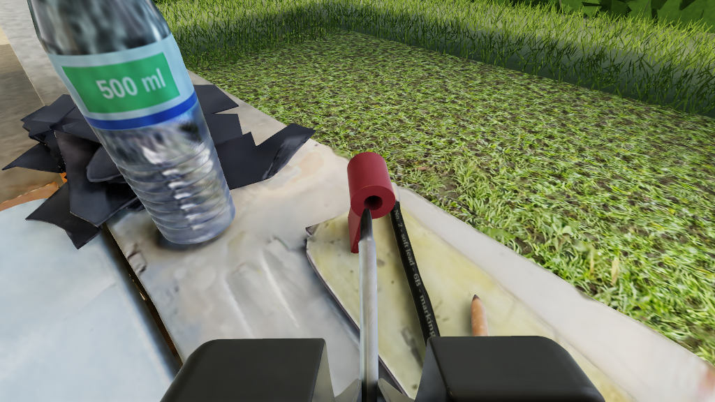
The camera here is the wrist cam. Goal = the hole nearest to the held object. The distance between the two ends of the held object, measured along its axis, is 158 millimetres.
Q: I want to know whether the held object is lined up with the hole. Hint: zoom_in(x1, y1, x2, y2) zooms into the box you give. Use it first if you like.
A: zoom_in(320, 170, 420, 270)
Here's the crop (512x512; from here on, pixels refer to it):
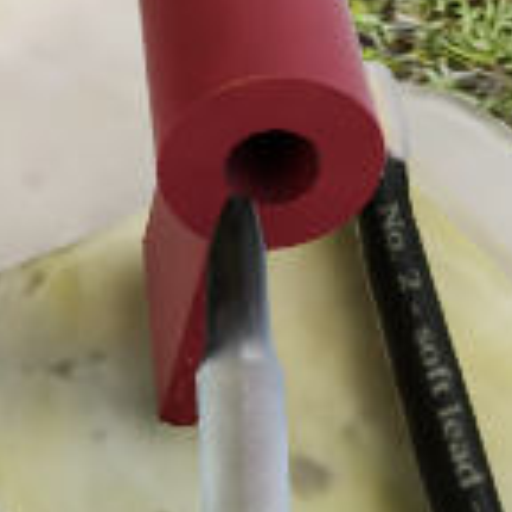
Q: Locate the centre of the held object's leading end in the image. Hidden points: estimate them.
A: [238, 200]
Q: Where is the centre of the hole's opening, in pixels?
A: [272, 168]
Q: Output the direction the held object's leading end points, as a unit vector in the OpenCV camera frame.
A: [0.01, -0.84, 0.55]
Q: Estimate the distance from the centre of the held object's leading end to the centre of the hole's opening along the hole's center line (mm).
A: 5.1 mm
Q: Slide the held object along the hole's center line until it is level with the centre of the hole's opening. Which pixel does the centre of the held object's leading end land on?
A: [234, 172]
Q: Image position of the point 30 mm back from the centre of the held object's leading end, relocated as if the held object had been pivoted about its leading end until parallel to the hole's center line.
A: [268, 389]
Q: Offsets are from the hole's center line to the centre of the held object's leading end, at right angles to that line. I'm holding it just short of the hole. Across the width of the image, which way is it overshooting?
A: To the left.
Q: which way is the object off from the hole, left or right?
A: left
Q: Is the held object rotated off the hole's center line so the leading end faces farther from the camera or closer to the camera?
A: Closer
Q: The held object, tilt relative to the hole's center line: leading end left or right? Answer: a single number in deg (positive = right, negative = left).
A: +8
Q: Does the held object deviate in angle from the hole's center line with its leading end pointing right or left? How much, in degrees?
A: Right, 8°
